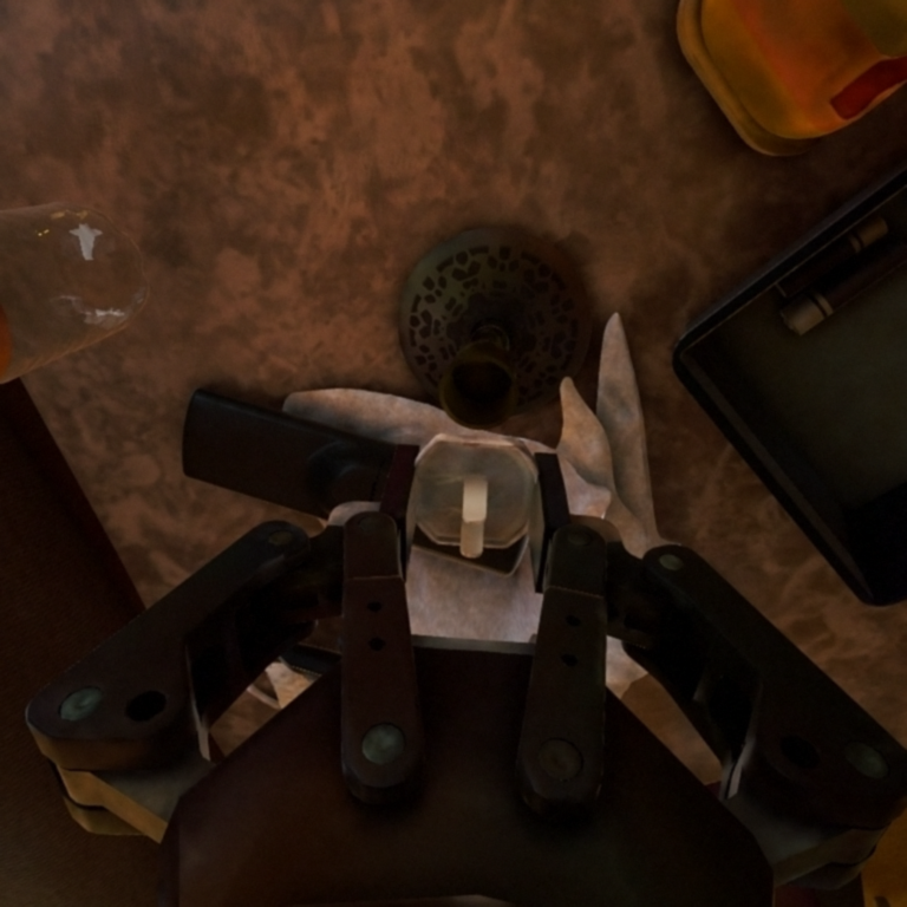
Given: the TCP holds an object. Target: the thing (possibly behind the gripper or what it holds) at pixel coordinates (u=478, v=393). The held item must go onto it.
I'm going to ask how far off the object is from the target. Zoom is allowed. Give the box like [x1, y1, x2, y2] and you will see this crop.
[310, 270, 610, 570]
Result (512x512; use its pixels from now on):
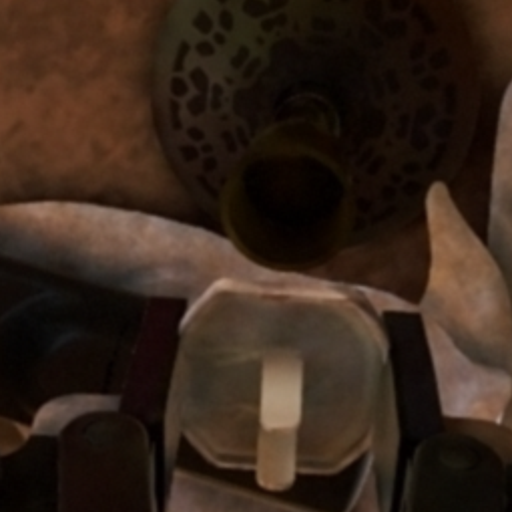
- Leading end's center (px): [281, 375]
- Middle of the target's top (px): [287, 210]
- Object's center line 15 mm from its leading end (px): [278, 441]
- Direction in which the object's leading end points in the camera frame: [0.06, -0.63, 0.77]
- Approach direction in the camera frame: [0.12, -0.45, 0.88]
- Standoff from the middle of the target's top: 59.7 mm
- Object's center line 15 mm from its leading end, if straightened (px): [272, 424]
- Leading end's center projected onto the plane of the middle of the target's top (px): [305, 235]
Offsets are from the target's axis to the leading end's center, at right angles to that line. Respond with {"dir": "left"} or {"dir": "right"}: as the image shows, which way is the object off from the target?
{"dir": "right"}
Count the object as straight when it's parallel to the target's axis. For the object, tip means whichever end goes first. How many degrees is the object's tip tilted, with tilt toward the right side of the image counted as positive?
-5°
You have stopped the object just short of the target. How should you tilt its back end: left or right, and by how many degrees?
Left, 5°
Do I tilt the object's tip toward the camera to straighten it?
No.
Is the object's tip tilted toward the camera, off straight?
Yes.
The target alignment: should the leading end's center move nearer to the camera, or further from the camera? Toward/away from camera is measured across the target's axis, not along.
Nearer
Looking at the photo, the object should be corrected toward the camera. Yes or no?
Yes
